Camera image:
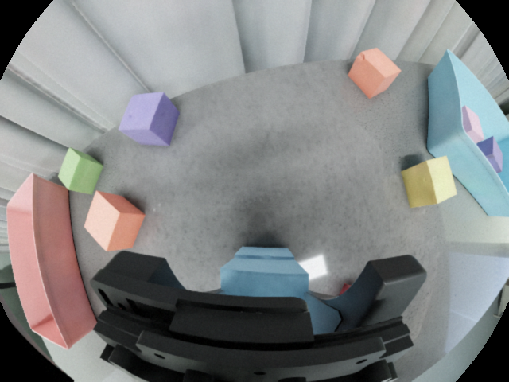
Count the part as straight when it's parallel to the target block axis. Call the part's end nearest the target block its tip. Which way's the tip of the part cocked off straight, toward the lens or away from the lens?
Away
